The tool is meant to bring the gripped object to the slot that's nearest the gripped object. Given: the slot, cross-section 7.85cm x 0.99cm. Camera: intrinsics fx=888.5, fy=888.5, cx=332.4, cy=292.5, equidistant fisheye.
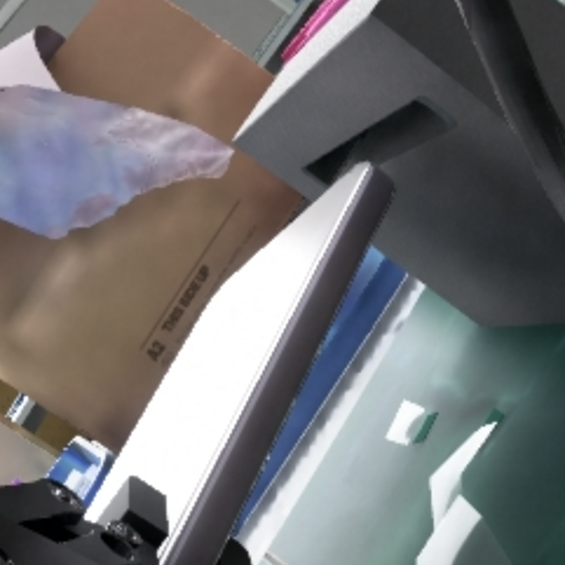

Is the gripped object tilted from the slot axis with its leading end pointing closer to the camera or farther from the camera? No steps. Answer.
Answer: farther
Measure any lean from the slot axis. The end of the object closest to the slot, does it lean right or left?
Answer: It leans left.
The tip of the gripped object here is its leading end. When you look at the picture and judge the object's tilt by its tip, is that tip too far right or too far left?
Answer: The tip is too far left.
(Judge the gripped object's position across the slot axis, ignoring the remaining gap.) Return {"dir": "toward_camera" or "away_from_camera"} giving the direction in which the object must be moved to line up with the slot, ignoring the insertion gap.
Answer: {"dir": "away_from_camera"}
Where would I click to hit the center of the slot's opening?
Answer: (366, 150)
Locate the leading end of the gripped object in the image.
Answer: (300, 236)
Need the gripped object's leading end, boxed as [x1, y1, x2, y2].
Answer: [227, 159, 391, 297]
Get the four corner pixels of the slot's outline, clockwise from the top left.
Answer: (303, 168), (417, 98), (453, 126), (330, 187)
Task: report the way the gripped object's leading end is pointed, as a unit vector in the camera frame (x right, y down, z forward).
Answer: [0.35, -0.71, 0.61]
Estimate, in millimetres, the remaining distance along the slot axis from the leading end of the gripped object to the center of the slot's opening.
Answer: 29.3 mm
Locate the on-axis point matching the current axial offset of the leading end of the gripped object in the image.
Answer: (306, 244)
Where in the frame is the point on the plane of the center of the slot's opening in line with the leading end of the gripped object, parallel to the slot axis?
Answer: (362, 141)
